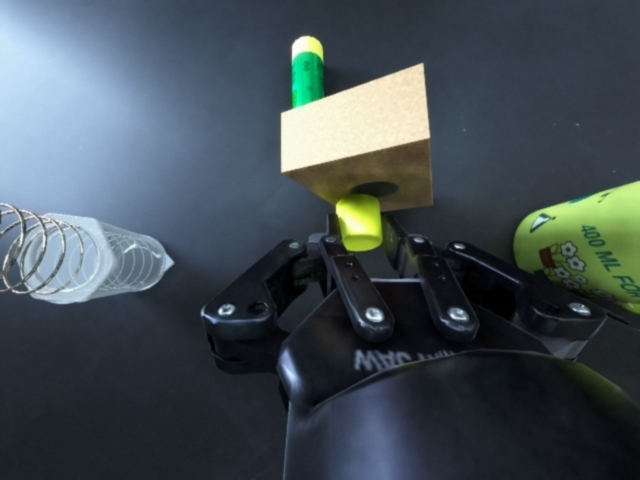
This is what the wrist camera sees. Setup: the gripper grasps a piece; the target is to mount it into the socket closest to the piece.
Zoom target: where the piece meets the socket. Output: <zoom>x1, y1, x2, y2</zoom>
<zoom>290, 150, 430, 290</zoom>
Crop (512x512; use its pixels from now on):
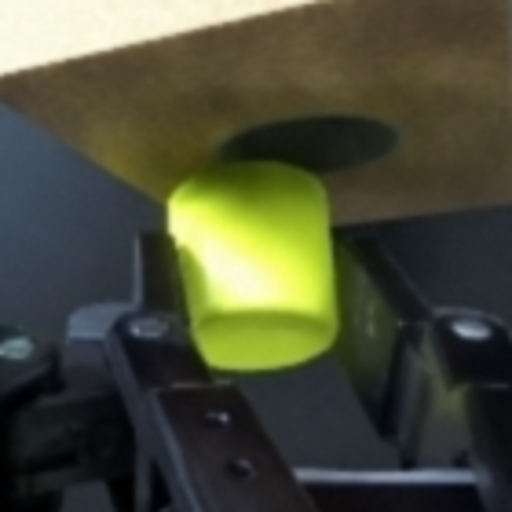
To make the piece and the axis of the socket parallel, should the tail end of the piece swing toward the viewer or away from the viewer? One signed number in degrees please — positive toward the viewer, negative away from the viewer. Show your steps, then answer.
If it were straight, the piece would be seen about 75° from end-on
It's seen about 58° from end-on
Its tail end leans 75 - 58 = 17° toward the viewer, so its leading end points away from the viewer
Answer: -17
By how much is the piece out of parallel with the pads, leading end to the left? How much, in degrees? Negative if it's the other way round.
0
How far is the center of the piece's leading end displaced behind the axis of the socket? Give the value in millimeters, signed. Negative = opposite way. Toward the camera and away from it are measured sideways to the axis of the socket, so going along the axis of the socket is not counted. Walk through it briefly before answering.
Leading end at [246, 205], socket at [306, 148]
Gap along the axis ≈ 5.8 mm
Pushed straight in, it lands at [245, 176]
Its miss has a component of 22.8 px away from the viewer
Scale that way ≈ 1.62 px/mm
Offset = 22.8 / 1.62 = 14.1 mm
Answer: +14.1
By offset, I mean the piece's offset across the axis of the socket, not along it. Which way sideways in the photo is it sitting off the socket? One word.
left
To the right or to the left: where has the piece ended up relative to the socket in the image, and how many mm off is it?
To the left, 11.6 mm
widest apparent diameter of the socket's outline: 181 px
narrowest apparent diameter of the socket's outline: 57 px
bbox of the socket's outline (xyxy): [218, 116, 398, 175]
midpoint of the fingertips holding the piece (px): [250, 280]
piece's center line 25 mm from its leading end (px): [254, 320]
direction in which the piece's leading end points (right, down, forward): [0.01, -0.91, 0.41]
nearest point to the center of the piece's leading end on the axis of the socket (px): [308, 180]
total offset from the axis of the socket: 18.3 mm
